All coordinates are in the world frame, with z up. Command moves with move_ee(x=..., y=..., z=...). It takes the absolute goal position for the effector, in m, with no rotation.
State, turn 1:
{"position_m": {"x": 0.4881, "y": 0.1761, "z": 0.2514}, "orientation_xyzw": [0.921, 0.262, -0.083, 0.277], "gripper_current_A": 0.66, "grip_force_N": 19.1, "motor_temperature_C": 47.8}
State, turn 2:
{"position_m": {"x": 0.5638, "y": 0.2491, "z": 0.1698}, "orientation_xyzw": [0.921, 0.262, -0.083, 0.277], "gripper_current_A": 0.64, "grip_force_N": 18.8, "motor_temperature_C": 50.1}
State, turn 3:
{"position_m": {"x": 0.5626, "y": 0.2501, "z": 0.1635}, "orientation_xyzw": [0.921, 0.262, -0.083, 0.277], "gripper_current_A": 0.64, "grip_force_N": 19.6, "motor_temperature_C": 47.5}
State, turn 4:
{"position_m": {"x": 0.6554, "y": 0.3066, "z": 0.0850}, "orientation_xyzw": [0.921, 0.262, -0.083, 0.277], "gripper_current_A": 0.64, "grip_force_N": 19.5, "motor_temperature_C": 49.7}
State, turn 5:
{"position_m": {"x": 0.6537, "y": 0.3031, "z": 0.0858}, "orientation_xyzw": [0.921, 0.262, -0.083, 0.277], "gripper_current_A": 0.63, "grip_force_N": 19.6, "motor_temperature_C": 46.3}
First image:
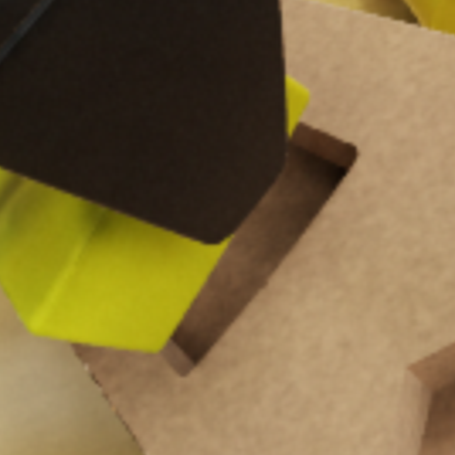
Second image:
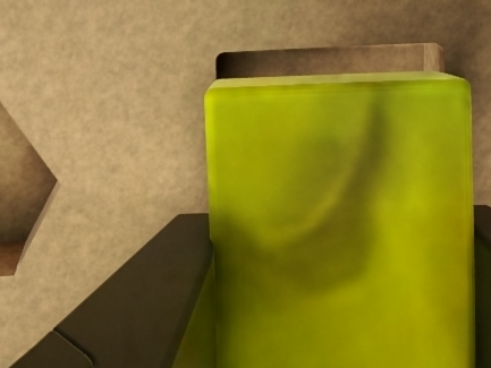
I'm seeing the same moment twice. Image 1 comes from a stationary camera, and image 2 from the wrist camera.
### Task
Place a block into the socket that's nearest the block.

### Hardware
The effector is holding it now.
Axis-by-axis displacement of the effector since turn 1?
{"x": 0.1656, "y": 0.1270, "z": -0.1656}
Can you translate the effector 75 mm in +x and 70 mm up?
move_ee(x=0.7287, y=0.3031, z=0.1558)
